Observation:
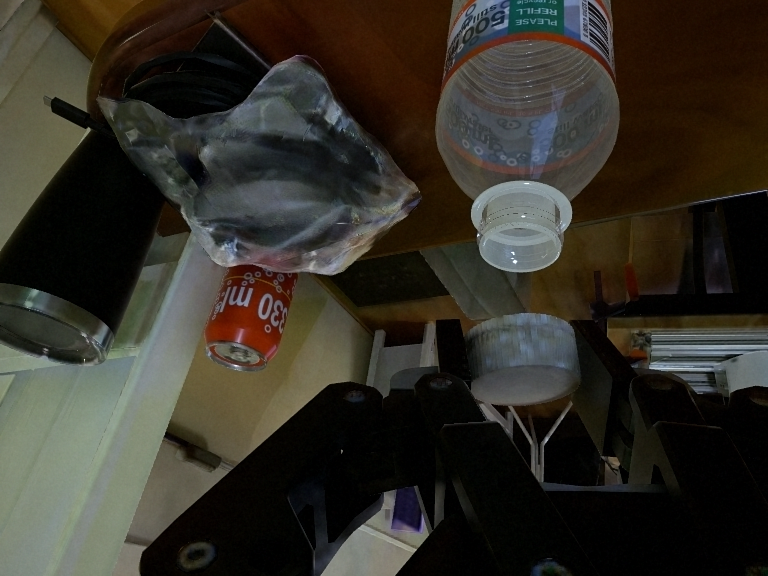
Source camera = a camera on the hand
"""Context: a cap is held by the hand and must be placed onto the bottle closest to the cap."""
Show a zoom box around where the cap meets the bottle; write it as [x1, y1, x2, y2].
[390, 180, 650, 440]
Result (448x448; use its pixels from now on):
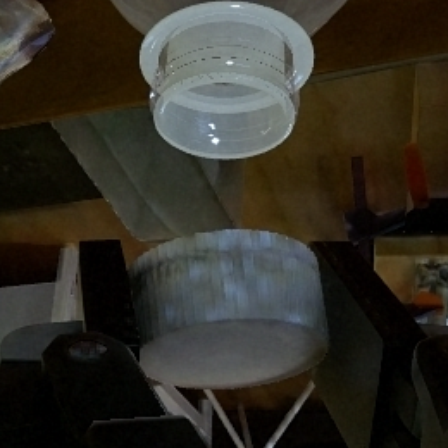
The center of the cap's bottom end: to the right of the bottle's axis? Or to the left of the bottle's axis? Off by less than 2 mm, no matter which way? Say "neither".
neither
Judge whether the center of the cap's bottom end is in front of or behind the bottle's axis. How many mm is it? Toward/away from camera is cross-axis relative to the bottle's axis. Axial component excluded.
In front, 4.0 mm
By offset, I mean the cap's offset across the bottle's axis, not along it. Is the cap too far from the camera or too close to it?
Too close to the camera, by 4.0 mm.
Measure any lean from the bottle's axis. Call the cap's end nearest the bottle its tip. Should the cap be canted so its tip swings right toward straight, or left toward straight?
Right
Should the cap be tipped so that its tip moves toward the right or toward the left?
Its tip should move toward the right.
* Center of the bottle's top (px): (222, 121)
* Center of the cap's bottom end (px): (219, 272)
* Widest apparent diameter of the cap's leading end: 193 px
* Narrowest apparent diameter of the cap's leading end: 82 px
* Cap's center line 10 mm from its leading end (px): (227, 330)
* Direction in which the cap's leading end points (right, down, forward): [0.00, -0.85, 0.52]
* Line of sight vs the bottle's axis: 54.1 degrees
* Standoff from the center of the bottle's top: 33.0 mm
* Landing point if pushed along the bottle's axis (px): (225, 108)
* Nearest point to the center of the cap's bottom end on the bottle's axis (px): (216, 283)
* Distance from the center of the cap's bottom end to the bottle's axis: 4.0 mm
